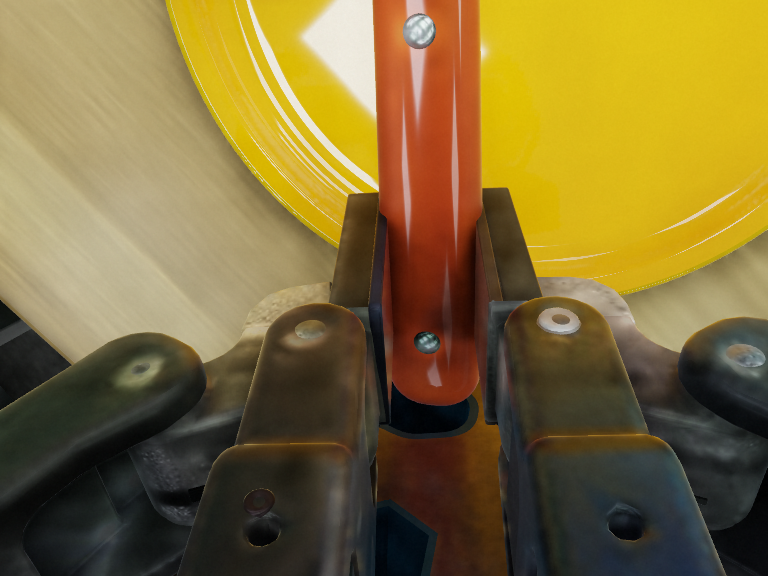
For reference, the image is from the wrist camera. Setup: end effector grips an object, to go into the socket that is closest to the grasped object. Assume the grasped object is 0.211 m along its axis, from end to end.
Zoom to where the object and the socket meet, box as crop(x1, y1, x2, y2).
crop(230, 130, 640, 540)
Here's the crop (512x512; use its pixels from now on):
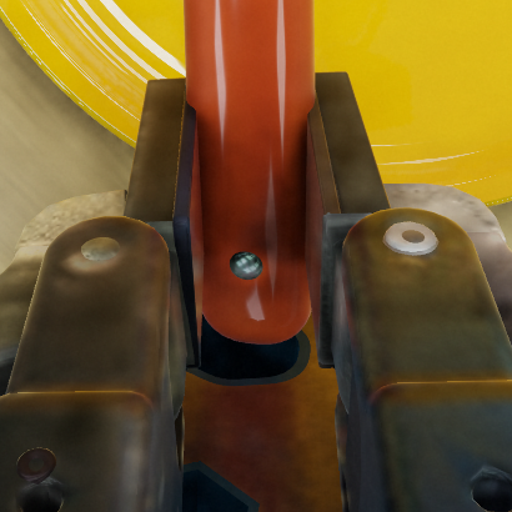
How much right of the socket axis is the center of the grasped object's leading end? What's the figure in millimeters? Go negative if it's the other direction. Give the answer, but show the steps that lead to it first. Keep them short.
Leading end at [256, 334], socket at [234, 343]
Gap along the axis ≈ 1.7 mm
Pushed straight in, it lands at [256, 343]
Its miss has a component of 21.9 px right
Scale that way ≈ 6.47 px/mm
Offset = 21.9 / 6.47 = 3.4 mm
=> 3.4
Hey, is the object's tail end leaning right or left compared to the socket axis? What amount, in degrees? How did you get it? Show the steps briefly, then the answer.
Leading end at [256, 334]
30 mm back along its center line: [251, 158]
If it were straight, that would be at [268, 159]
The difference has a component of 16.8 px left
At about 7.38 px/mm, that's 16.8 / 7.38 = 2.3 mm
Its tail end leans asin(2.3 / 30) = 4° that way, so its leading end points right
=> 4° left
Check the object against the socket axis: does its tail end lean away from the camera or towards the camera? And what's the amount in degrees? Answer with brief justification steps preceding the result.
If it were straight, the object would be seen about 52° from end-on
It's seen about 52° from end-on
Its tail end leans 52 - 52 = 0°
=> 0°
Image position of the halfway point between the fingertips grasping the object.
[250, 134]
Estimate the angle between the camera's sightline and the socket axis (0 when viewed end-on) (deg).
51
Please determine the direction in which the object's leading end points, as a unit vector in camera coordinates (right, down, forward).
[0.06, 0.88, 0.47]
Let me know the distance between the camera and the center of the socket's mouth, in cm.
12.6 cm
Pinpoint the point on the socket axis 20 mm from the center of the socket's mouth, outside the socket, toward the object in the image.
[239, 232]
